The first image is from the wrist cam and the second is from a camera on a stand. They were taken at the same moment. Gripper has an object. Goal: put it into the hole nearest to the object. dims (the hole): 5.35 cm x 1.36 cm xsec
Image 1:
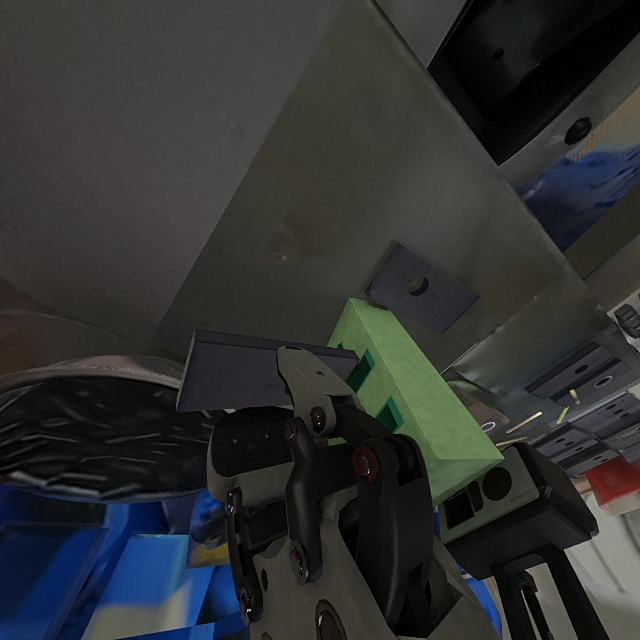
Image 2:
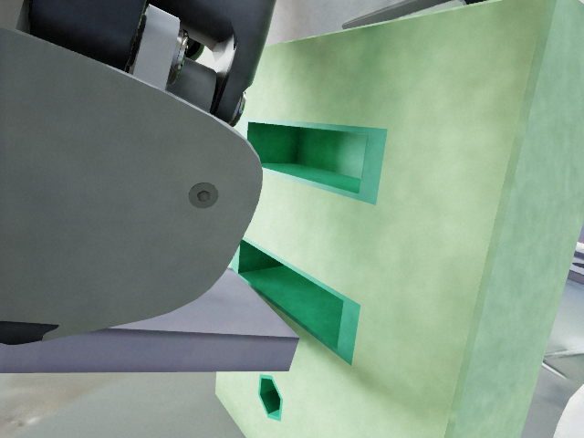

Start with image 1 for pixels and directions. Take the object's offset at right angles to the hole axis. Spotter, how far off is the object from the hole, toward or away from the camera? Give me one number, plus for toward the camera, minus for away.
-4.5 mm

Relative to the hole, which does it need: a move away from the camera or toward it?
toward

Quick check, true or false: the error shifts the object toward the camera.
False

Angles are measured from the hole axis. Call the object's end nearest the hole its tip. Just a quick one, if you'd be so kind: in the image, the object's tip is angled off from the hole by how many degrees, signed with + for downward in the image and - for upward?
-5°

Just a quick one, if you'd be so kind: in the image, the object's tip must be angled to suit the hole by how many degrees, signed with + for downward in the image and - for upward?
+5°

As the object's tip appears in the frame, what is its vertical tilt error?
Tip tilted up

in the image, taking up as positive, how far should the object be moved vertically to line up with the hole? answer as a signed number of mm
-5.8 mm

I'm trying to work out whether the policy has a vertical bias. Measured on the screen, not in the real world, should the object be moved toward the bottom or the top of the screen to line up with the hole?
Bottom

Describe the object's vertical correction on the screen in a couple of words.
Move it down

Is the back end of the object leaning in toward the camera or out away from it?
toward

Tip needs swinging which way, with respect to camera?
Toward the camera.

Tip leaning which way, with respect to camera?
Away from the camera.
